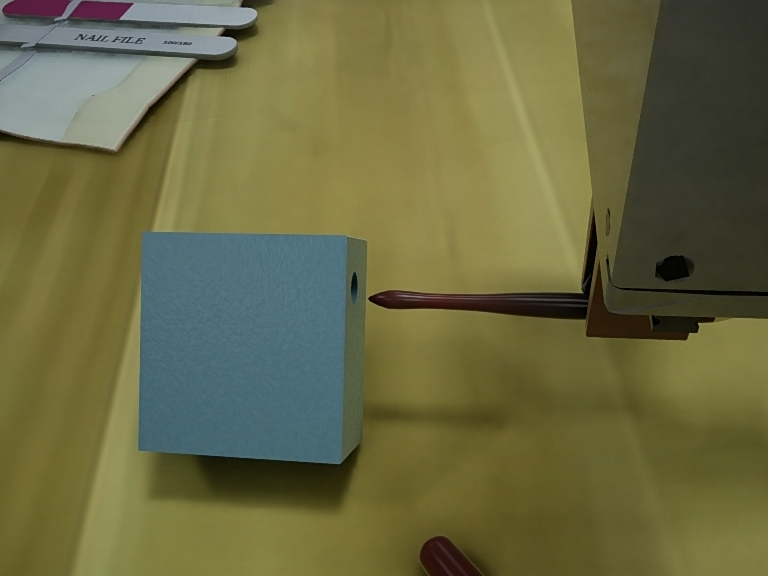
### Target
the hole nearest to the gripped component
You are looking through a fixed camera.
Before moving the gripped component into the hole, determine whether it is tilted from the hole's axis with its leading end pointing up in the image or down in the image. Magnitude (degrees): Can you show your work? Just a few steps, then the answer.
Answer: Leading end at (367, 298)
50 mm back along its center line: (539, 305)
If it were straight, that would be at (539, 304)
The difference has a component of 1.0 px down in the image
At about 3.49 px/mm, that's 1.0 / 3.49 = 0.3 mm
Its back end leans asin(0.3 / 50) = 0° that way
Answer: 0°

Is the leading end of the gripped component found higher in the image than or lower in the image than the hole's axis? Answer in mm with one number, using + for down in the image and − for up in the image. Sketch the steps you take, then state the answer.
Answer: Leading end at (367, 298), hole at (354, 288)
Gap along the axis ≈ 4.3 mm
Pushed straight in, it lands at (353, 298)
Its miss has a component of 10.3 px down in the image
Scale that way ≈ 3.36 px/mm
Offset = 10.3 / 3.36 = 3.1 mm
Answer: +3.1

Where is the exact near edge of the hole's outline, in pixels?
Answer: (351, 287)

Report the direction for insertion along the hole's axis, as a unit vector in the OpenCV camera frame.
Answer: [-0.99, -0.03, 0.17]

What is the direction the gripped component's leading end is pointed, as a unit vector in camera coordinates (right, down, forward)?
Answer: [-0.99, -0.03, 0.13]

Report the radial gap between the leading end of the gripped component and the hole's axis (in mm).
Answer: 3.2 mm
